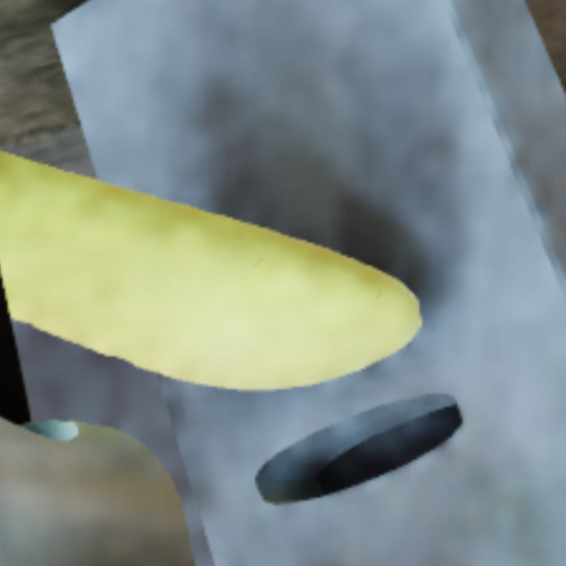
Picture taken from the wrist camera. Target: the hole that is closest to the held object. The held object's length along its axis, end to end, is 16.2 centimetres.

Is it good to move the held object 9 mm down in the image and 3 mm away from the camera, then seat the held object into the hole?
No. Tilt the held object's tail end 7° down in the image, pivoting on its leading end. Then make that move, and guide it straight in.
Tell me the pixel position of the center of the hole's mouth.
(354, 450)
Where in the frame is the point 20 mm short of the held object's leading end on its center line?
(241, 316)
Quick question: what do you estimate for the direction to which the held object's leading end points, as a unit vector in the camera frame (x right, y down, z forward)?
[0.72, 0.26, 0.64]
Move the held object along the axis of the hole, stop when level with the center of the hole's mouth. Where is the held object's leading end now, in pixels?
(378, 356)
